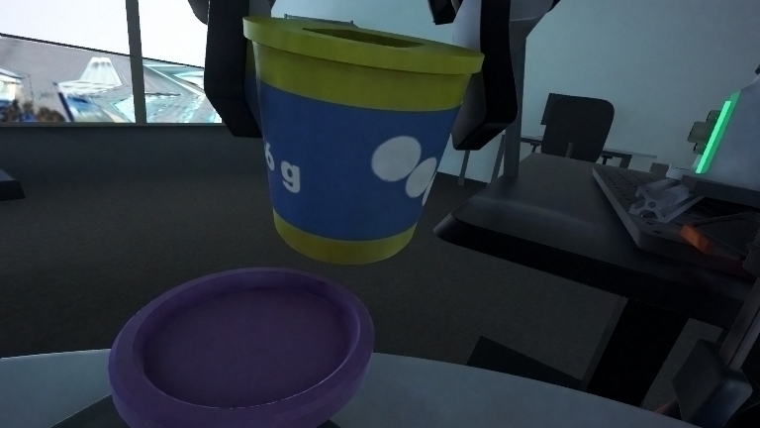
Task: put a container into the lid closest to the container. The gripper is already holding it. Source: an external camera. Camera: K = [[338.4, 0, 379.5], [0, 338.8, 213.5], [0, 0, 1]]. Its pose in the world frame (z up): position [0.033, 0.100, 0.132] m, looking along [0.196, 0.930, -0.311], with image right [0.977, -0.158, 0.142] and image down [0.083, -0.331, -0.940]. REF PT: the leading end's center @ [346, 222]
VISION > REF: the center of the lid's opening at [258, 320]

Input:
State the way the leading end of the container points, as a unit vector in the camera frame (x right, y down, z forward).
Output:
[-0.14, 0.85, 0.51]
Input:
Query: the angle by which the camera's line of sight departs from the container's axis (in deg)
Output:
57°
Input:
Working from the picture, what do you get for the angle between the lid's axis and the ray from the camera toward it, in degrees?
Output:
54°
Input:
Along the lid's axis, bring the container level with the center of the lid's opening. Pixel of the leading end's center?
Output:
[340, 272]
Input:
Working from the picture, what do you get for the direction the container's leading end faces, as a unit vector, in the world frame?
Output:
[0.03, 0.21, -0.98]
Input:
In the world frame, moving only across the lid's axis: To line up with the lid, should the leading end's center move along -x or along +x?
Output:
-x
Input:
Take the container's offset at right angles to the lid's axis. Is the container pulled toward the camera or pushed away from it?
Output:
pushed
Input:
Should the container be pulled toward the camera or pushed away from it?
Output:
pulled
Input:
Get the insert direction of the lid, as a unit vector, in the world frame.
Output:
[0.00, 0.00, -1.00]
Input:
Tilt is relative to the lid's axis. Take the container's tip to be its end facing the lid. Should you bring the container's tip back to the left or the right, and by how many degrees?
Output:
The left, 2°
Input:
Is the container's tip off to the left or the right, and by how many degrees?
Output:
The right, 2°
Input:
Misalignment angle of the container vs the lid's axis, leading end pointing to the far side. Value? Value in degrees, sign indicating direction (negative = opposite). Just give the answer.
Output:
12
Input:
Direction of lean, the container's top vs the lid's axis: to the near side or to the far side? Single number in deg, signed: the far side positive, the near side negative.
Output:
-12
